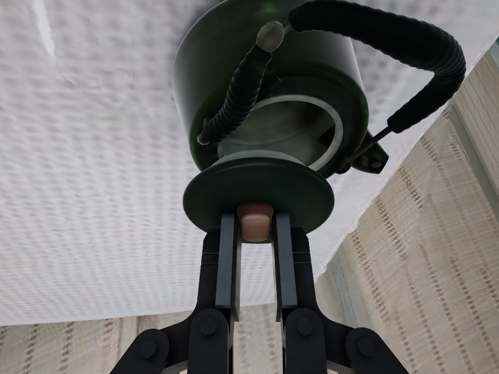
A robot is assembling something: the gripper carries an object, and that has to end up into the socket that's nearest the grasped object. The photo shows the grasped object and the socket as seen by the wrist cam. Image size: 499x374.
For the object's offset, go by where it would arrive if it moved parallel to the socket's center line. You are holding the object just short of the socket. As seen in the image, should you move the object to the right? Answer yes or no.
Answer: Yes
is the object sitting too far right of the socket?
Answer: no
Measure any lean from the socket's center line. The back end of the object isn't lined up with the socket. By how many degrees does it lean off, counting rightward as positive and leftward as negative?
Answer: -8.6°
